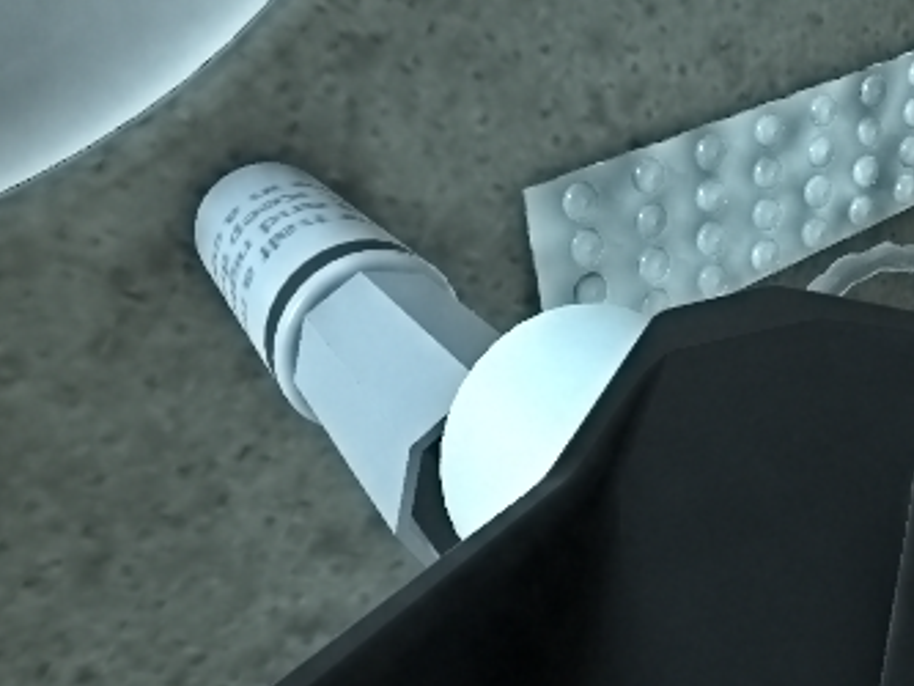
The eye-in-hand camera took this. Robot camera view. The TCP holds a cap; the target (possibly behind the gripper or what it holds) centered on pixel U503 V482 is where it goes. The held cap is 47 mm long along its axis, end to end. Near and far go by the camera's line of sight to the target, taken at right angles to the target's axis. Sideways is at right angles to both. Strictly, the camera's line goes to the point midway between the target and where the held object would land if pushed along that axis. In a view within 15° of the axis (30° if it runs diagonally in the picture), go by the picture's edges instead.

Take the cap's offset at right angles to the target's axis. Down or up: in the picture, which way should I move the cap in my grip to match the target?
down
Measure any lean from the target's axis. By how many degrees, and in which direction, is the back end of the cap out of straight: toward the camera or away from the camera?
6°, toward the camera
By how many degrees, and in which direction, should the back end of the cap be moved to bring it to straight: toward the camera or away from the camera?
6°, away from the camera
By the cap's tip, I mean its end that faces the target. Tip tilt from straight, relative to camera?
6° away from the camera.
